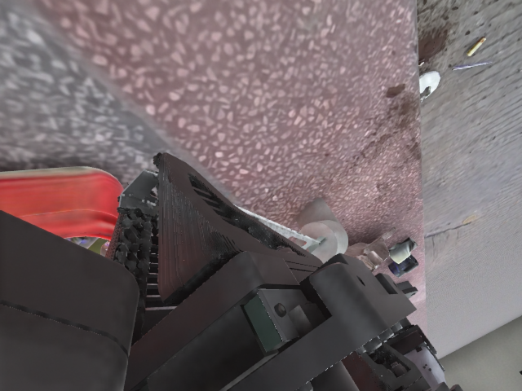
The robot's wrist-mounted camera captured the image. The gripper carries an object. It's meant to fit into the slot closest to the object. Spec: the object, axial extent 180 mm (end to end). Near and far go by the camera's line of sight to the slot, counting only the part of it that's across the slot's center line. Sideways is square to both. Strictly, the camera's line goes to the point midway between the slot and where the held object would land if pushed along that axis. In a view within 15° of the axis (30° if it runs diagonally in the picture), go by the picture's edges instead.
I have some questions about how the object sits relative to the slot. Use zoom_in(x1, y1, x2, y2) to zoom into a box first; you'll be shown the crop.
zoom_in(270, 220, 370, 320)
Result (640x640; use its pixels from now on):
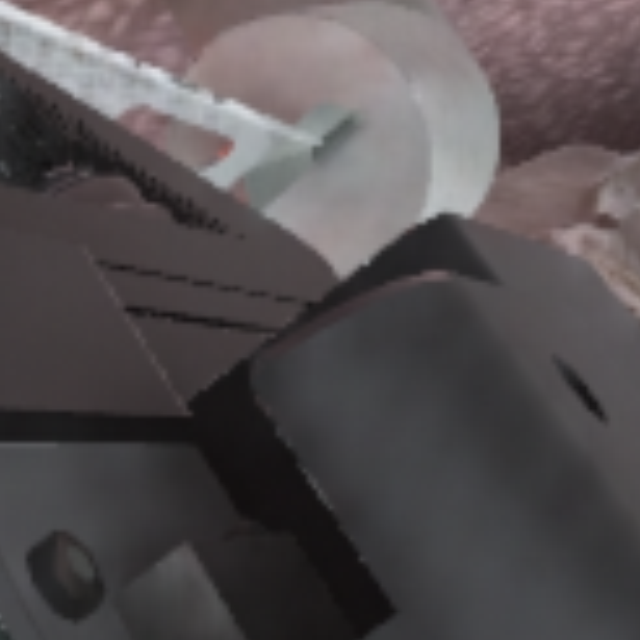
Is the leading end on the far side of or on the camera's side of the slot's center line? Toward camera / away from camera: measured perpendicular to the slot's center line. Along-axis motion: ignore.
far side
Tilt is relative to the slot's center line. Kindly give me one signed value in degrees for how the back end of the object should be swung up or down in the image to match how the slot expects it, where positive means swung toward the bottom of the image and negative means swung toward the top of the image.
+14°
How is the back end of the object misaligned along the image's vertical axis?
Tilted up
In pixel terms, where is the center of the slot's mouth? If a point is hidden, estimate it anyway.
(294, 152)
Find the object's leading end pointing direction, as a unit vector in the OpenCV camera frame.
[0.52, 0.28, 0.81]
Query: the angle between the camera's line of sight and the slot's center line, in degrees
21 degrees
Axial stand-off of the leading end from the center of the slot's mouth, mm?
7 mm
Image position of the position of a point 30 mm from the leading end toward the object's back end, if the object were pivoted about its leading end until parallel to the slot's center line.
(167, 208)
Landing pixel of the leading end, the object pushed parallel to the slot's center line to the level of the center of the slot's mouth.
(272, 172)
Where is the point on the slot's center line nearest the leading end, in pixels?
(277, 158)
